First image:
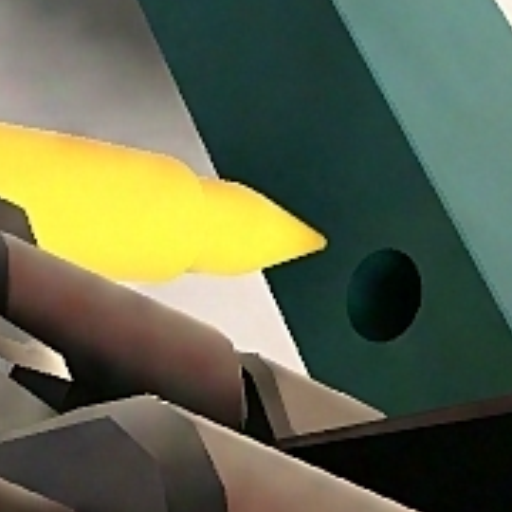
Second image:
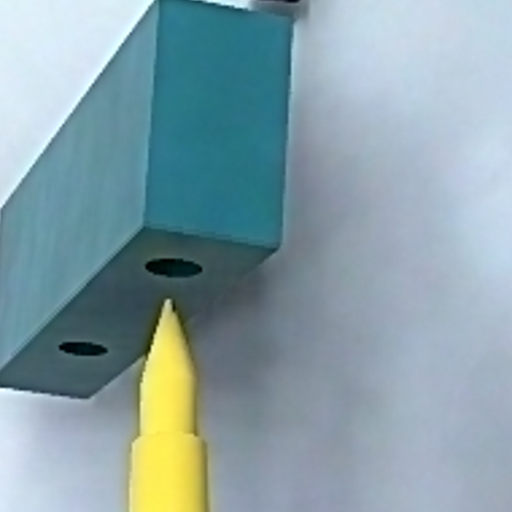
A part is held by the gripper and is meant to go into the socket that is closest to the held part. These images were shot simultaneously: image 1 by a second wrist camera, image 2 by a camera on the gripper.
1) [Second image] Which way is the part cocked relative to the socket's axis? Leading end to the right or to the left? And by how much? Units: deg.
3 degrees left

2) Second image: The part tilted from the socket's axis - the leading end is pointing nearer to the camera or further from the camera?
further

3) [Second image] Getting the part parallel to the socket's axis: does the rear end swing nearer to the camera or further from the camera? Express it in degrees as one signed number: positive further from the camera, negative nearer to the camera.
+10

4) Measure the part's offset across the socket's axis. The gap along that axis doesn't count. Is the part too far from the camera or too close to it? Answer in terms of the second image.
Too far from the camera, by 6 mm.

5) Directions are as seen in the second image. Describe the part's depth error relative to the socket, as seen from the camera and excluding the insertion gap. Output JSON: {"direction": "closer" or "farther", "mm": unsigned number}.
{"direction": "farther", "mm": 6}

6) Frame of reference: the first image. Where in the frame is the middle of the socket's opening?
[383, 295]

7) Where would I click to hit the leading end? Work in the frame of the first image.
[323, 242]

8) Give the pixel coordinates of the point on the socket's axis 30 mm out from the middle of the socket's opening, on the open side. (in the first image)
[123, 206]

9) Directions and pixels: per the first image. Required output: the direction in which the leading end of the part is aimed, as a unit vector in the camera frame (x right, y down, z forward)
[0.74, 0.19, 0.65]

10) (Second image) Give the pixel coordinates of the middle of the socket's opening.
[173, 268]

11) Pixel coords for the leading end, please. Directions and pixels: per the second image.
[169, 298]

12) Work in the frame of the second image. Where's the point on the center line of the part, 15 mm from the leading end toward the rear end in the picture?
[169, 398]

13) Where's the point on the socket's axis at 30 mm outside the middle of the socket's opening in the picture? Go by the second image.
[158, 486]

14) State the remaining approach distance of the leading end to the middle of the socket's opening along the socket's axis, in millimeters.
2 mm

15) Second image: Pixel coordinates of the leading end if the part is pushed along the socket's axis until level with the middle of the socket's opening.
[170, 281]

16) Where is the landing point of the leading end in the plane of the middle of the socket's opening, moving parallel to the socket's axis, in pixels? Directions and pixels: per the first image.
[342, 249]

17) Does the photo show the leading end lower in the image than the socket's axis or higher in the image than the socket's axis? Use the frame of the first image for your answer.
higher

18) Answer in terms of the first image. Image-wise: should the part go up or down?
Down

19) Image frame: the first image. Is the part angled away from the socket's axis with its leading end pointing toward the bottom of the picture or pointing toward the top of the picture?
up
